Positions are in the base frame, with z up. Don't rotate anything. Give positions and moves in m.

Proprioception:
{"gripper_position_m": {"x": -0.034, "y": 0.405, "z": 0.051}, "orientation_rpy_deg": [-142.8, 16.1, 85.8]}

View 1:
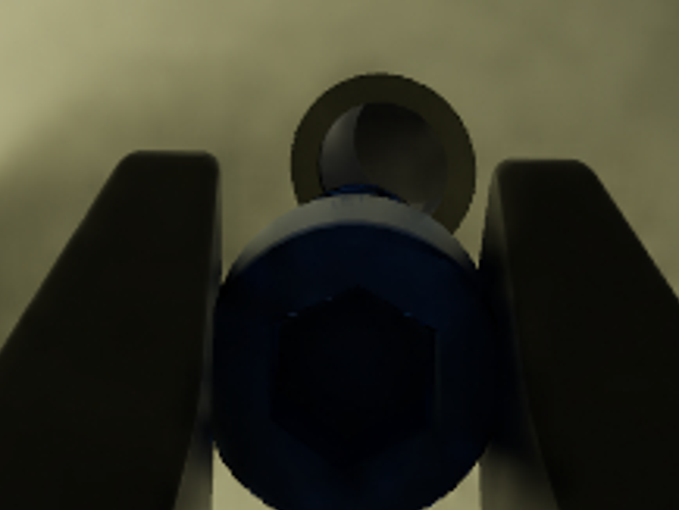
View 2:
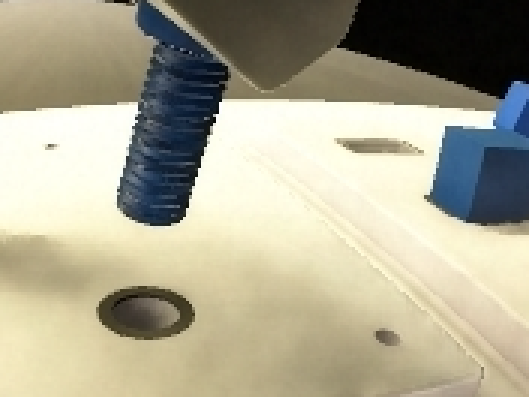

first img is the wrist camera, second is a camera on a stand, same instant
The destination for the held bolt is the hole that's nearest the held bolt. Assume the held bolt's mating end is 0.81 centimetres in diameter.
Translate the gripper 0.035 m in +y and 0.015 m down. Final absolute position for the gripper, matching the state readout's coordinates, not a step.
{"x": -0.034, "y": 0.440, "z": 0.036}
